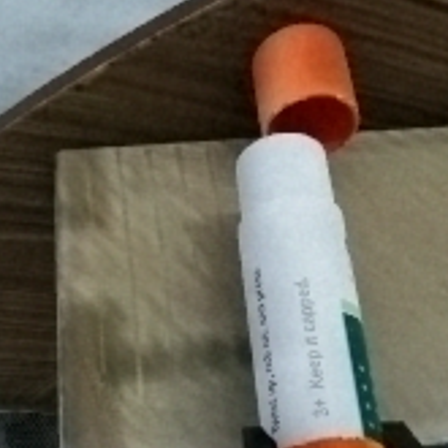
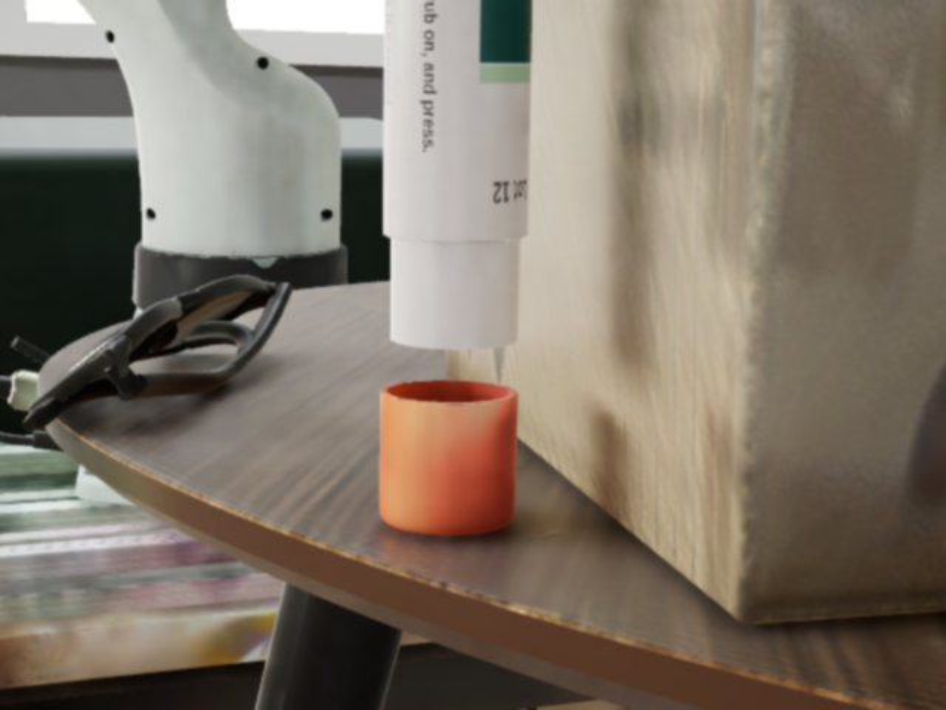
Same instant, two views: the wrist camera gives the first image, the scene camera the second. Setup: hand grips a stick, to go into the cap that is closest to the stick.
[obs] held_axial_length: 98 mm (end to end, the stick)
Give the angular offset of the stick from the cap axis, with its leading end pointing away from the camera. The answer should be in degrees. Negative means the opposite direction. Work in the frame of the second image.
1

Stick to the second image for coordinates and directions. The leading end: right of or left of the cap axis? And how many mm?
Right, 0.8 mm

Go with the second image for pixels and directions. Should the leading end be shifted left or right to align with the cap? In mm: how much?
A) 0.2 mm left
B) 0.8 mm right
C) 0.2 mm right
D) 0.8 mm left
D

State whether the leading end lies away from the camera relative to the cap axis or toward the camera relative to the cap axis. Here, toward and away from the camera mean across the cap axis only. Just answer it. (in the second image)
Toward

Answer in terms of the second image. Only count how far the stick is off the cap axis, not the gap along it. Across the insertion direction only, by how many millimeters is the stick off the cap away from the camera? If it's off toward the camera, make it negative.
-10.0 mm
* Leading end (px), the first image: (280, 163)
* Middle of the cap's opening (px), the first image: (310, 129)
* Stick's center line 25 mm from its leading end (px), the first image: (292, 245)
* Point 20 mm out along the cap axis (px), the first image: (322, 190)
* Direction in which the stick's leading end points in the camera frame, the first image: [-0.09, -0.92, 0.38]
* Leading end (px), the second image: (454, 338)
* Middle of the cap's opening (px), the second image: (449, 391)
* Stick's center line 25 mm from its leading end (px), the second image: (456, 203)
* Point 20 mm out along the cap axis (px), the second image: (450, 287)
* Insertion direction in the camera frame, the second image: [-0.02, 0.99, 0.15]
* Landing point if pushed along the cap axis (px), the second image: (453, 400)
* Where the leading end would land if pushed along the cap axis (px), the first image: (274, 128)
